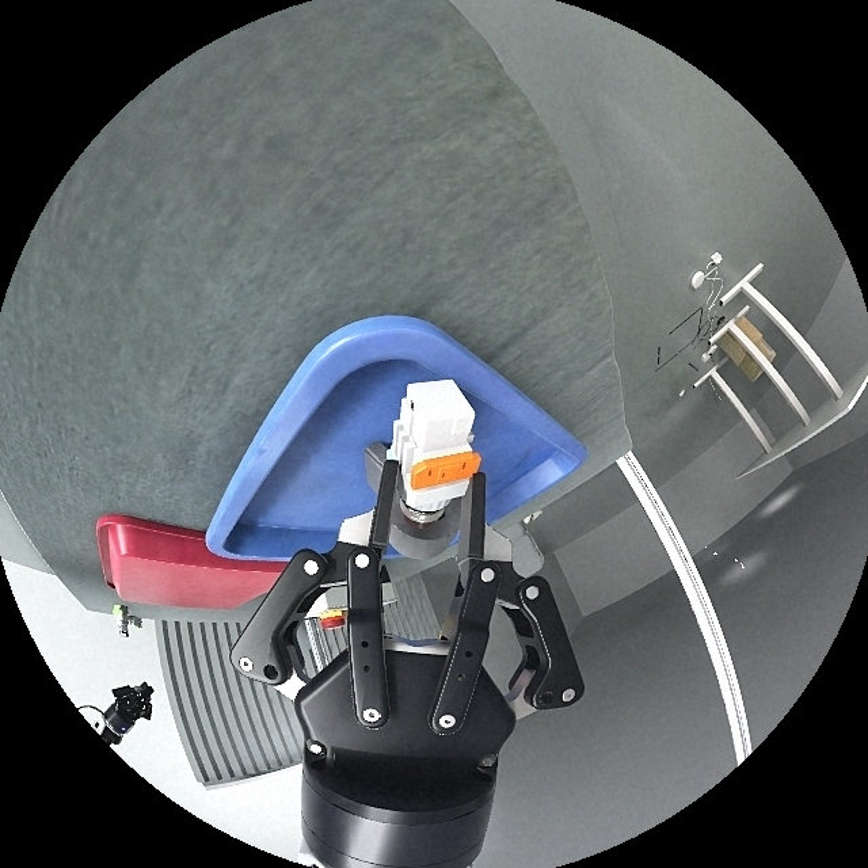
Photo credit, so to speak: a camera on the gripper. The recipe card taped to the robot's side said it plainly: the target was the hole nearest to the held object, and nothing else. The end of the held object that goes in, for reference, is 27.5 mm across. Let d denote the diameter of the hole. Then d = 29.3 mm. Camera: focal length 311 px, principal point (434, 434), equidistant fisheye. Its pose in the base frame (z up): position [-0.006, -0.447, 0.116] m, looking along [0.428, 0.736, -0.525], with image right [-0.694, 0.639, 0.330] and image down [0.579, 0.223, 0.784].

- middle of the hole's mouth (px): (427, 498)
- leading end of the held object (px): (420, 512)
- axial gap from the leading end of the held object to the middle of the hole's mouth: 1.7 mm
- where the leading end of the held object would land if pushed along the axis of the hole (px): (420, 514)

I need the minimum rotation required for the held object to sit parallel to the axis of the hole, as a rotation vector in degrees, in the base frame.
[-5, 6, 3]

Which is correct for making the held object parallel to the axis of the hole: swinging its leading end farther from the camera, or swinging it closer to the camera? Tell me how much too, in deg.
farther, 9°

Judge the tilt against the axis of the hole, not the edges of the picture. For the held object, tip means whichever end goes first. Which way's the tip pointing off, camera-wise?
Toward the camera.

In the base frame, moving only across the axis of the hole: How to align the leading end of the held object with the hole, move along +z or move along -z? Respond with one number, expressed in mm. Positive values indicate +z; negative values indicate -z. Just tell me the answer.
-7.8

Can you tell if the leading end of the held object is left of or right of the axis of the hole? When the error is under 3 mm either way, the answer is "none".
none

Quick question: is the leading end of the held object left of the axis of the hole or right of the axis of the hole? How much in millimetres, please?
left, 1.6 mm

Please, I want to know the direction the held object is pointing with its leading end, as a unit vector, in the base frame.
[0.80, 0.58, 0.15]

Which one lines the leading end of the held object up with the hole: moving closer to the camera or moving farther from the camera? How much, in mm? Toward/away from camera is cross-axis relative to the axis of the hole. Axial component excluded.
farther, 10.2 mm
